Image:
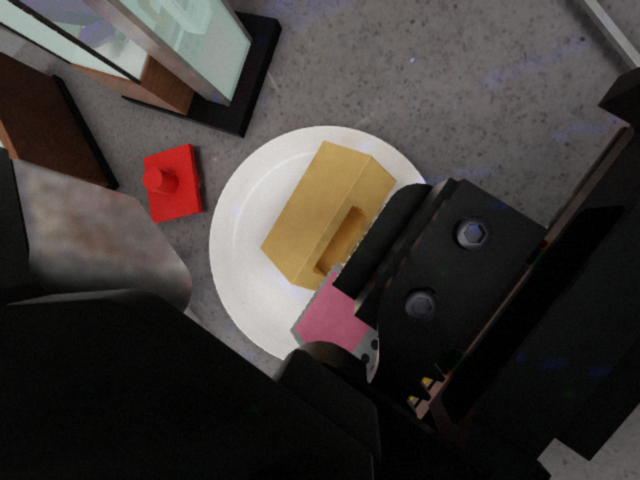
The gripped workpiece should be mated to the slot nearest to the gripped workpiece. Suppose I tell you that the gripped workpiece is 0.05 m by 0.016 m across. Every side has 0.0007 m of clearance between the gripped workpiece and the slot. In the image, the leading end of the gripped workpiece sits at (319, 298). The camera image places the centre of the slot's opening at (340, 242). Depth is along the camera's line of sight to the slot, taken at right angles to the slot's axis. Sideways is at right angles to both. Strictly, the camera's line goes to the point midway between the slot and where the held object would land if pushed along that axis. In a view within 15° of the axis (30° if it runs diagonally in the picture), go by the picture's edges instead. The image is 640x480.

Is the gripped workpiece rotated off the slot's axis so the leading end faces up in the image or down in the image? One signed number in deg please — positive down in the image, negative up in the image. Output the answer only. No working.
-1
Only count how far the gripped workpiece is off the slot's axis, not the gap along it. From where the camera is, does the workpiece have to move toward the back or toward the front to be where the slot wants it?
back
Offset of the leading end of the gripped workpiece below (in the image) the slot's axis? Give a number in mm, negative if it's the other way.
34.4
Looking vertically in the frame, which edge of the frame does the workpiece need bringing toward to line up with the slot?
The top edge
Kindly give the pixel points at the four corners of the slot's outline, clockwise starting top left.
(353, 203), (368, 214), (328, 277), (311, 271)
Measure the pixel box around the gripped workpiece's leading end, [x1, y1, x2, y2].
[287, 259, 351, 333]
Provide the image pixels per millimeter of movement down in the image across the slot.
1.5
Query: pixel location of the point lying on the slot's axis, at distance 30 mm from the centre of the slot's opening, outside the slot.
(370, 264)
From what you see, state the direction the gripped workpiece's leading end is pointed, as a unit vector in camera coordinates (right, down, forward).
[-0.53, -0.45, 0.72]
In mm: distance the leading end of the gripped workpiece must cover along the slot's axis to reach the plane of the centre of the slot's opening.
21.9 mm
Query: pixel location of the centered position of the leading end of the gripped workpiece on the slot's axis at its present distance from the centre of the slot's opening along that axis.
(361, 258)
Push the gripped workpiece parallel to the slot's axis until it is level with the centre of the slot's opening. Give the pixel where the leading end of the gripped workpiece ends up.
(301, 278)
